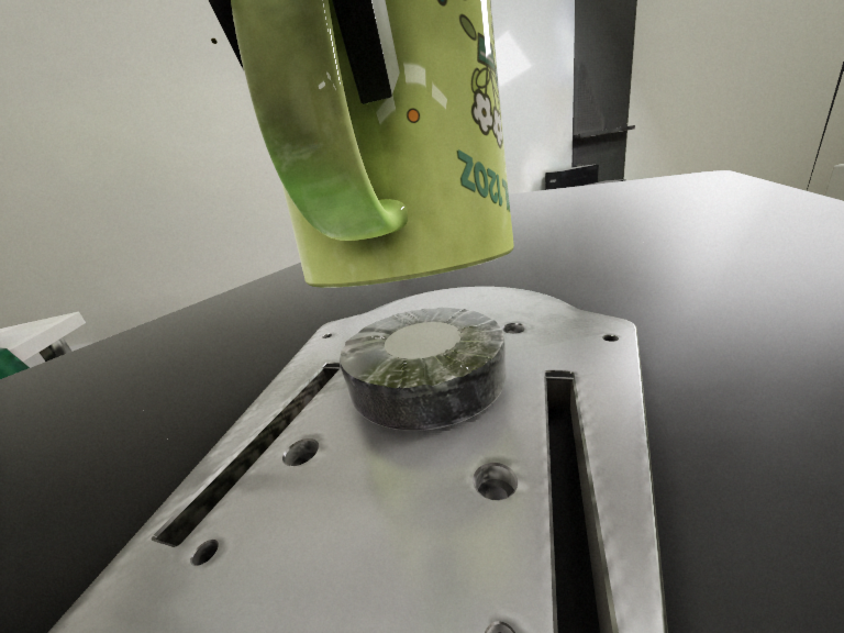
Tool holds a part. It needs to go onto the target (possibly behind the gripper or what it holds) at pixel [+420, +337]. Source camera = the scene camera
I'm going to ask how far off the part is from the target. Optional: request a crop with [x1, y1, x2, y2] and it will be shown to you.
[280, 0, 790, 510]
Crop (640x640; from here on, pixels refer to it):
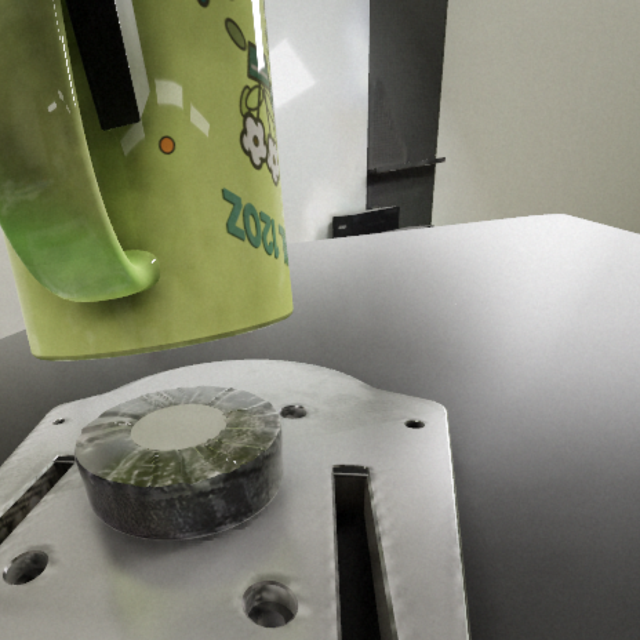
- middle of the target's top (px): (175, 423)
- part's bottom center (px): (162, 331)
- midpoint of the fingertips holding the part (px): (77, 135)
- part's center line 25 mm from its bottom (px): (149, 254)
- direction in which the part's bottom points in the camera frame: [0.16, 0.95, 0.27]
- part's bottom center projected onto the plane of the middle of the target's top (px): (176, 412)
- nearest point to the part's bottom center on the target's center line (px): (161, 338)
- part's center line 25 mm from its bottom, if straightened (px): (149, 254)

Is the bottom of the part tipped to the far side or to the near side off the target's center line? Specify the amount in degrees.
8° to the near side

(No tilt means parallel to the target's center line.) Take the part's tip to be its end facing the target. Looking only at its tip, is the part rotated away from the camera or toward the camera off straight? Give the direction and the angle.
Toward the camera, 8°

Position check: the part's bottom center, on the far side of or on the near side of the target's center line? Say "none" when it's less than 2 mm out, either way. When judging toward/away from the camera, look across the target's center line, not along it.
far side

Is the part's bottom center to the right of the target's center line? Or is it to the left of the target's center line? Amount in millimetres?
0.9 mm right

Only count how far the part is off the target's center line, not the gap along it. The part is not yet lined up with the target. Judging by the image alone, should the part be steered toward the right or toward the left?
Toward the left
